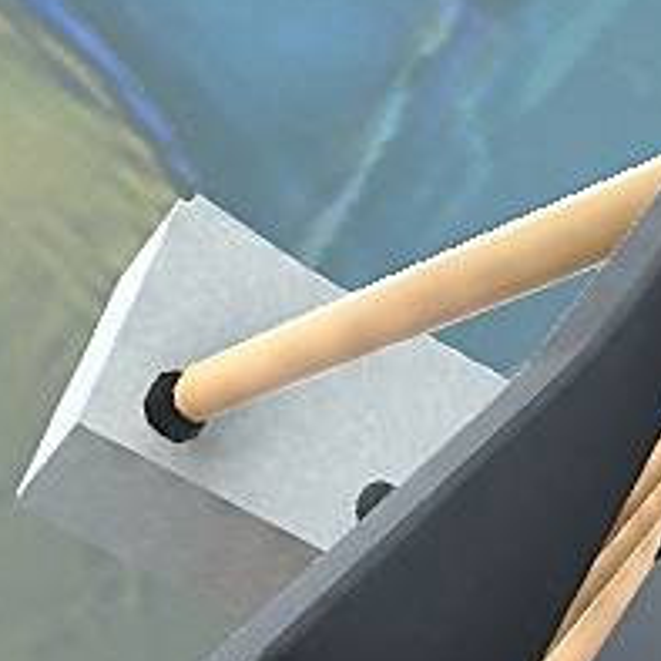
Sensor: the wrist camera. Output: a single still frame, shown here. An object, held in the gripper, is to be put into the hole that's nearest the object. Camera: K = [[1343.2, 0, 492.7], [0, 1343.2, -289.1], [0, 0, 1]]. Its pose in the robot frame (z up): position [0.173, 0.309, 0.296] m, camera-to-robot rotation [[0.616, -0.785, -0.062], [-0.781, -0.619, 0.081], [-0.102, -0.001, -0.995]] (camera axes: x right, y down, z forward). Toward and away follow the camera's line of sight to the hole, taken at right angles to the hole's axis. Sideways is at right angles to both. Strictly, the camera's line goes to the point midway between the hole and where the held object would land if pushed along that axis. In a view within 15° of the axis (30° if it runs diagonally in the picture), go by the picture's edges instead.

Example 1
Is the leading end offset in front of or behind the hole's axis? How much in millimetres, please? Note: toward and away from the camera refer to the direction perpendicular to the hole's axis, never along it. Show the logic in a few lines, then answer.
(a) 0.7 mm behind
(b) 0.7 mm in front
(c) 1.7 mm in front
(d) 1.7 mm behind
Leading end at [195, 393], hole at [177, 405]
Gap along the axis ≈ 2.5 mm
Pushed straight in, it lands at [188, 402]
Its miss has a component of 11.1 px away from the viewer
Scale that way ≈ 6.58 px/mm
Offset = 11.1 / 6.58 = 1.7 mm
Answer: d
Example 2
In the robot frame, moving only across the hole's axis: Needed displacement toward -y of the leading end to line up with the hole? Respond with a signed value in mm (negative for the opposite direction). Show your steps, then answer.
Move to the right ≈ -0.9 mm, along [-0.04, -1.00, 0.09]
Move away from the viewer ≈ -1.7 mm, along [0.43, -0.09, -0.90]
y: -0.9 × -1.0 + -1.7 × -0.09 = 1.1 mm
Answer: -1.1
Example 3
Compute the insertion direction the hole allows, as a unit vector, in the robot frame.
[-0.90, 0.00, -0.43]
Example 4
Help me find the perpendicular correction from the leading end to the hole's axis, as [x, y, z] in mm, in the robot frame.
[-0.7, 1.0, 1.4]
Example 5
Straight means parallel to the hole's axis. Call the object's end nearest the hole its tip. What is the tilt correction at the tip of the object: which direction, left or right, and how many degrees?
Right, 12°
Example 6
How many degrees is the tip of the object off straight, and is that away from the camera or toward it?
10°, away from the camera
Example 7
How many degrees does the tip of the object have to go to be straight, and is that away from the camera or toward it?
10°, toward the camera
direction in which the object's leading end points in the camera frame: [-0.58, 0.51, 0.64]
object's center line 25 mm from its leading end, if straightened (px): [270, 308]
